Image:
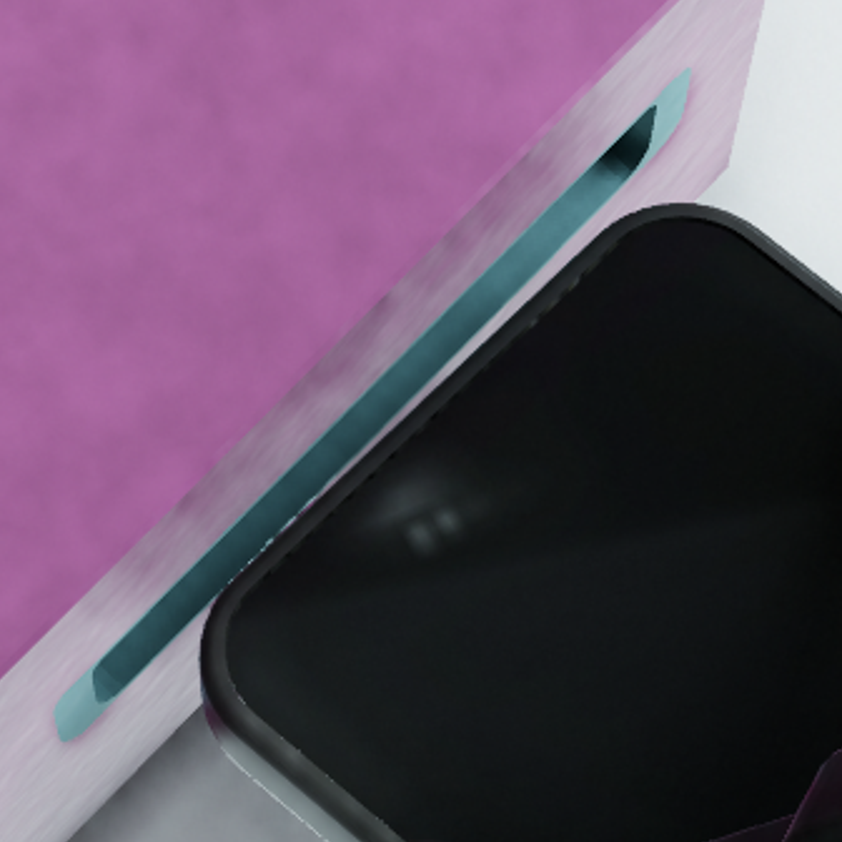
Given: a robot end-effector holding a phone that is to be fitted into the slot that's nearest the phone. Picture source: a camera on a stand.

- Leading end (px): (418, 422)
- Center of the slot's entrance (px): (380, 404)
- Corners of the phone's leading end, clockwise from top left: (188, 614), (637, 190), (631, 244), (191, 662)
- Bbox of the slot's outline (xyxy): [90, 99, 658, 713]
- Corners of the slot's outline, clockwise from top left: (658, 99), (647, 158), (98, 713), (90, 670)
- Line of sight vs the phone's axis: 72°
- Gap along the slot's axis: 3.9 mm
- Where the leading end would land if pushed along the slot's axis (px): (385, 393)
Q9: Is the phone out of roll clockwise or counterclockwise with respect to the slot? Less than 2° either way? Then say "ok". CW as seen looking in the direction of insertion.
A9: Clockwise
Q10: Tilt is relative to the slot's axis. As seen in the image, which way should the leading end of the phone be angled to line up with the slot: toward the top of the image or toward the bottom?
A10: top
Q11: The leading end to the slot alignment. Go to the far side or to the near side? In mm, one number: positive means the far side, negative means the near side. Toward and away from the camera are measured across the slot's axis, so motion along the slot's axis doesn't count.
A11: 1.4
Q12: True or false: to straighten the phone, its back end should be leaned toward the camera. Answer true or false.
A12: false
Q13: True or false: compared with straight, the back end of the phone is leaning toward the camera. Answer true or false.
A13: true
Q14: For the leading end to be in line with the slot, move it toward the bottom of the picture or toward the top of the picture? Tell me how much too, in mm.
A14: Down, 1.0 mm
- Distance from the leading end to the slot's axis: 1.7 mm
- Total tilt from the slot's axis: 7°
